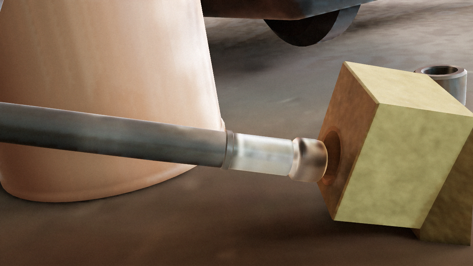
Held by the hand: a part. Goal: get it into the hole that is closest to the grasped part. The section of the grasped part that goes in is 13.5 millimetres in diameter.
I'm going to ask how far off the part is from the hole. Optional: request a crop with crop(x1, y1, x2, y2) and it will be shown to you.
crop(210, 66, 410, 266)
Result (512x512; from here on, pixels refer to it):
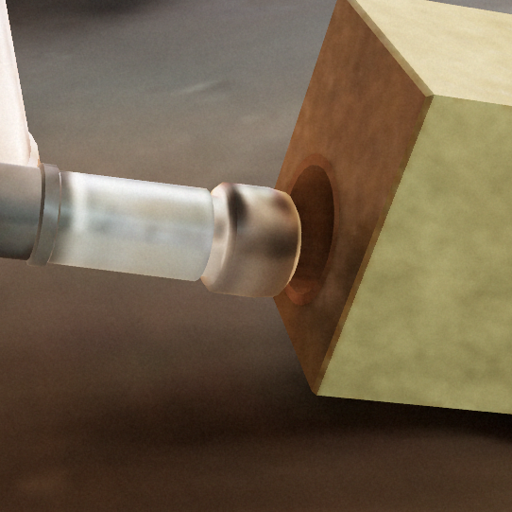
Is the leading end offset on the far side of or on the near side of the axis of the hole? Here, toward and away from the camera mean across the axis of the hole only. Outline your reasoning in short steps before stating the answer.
Leading end at (284, 245), hole at (306, 228)
Gap along the axis ≈ 1.8 mm
Pushed straight in, it lands at (298, 246)
Its miss has a component of 5.8 px to the far side
Scale that way ≈ 3.14 px/mm
Offset = 5.8 / 3.14 = 1.8 mm
=> Far side
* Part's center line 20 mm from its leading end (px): (127, 225)
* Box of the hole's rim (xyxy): [282, 164, 334, 294]
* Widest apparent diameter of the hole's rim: 130 px
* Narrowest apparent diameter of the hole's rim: 50 px
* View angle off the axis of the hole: 68°
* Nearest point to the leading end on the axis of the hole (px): (292, 227)
